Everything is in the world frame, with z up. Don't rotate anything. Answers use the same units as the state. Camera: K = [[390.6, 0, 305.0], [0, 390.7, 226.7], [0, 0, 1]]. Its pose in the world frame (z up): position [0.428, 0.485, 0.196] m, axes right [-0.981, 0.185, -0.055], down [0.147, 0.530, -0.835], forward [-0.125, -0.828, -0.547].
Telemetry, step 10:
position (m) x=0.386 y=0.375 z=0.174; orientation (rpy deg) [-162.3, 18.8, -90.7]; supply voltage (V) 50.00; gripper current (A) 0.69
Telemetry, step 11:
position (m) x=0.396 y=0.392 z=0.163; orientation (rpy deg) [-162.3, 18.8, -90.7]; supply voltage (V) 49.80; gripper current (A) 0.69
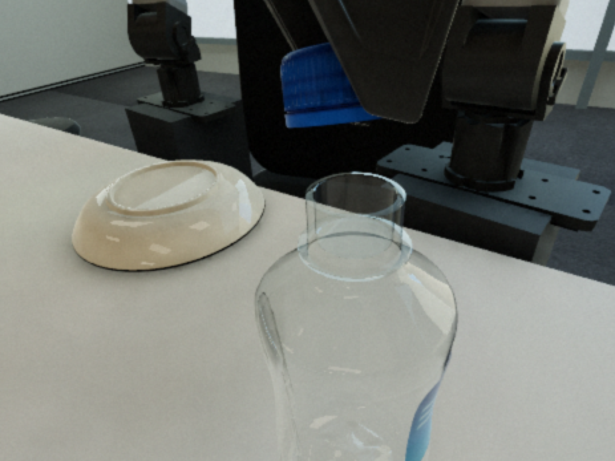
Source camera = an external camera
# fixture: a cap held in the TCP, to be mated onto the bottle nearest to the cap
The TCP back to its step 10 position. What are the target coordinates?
x=0.386 y=0.375 z=0.174

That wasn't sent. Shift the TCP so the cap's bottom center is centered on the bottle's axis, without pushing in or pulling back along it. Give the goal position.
x=0.396 y=0.398 z=0.163
